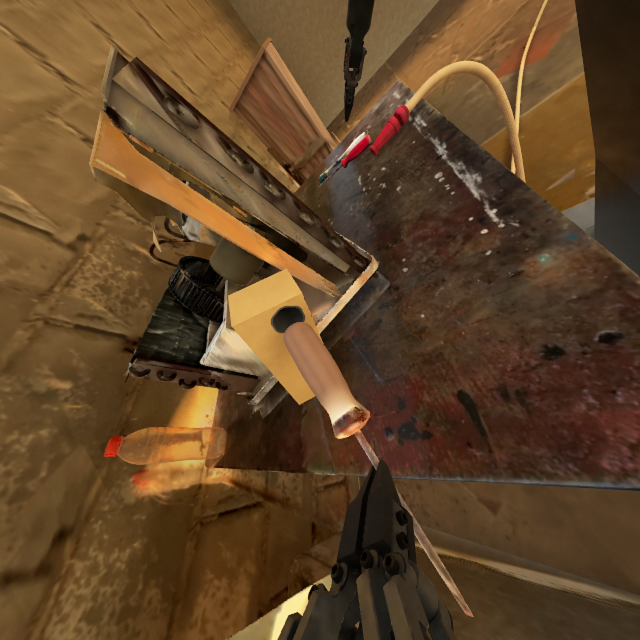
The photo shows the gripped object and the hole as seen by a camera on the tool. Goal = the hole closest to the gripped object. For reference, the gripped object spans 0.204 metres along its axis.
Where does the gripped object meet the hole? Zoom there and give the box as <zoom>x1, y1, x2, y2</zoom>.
<zoom>210, 260, 390, 440</zoom>
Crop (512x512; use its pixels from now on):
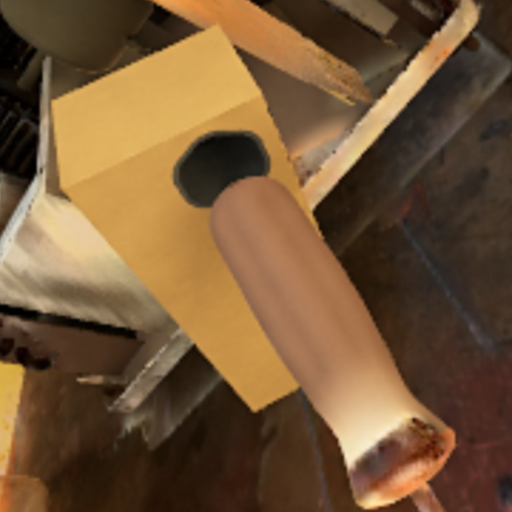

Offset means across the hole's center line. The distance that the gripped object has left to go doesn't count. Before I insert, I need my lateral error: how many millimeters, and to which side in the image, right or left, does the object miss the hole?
1.6 mm, right

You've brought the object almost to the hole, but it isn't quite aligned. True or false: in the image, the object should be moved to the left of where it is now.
True

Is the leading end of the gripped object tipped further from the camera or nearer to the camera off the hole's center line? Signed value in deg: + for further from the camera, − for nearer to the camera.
-17

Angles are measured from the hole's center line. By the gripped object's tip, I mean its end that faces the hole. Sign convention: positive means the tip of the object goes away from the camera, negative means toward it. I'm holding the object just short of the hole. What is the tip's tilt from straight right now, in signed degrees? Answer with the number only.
-17

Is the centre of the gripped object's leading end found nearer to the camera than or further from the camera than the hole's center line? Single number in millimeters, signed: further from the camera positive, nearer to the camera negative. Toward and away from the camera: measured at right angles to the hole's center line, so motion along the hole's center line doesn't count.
-0.7

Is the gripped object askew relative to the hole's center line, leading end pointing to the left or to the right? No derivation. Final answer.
left

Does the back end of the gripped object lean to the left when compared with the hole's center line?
no
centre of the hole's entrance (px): [223, 170]
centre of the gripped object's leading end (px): [239, 195]
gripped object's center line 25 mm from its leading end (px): [274, 251]
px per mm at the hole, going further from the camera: 2.1
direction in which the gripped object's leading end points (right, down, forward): [-0.52, -0.72, 0.47]
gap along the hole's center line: 16.4 mm
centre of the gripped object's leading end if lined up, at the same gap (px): [235, 198]
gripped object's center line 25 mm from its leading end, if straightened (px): [261, 244]
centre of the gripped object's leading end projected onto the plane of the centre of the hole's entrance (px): [226, 167]
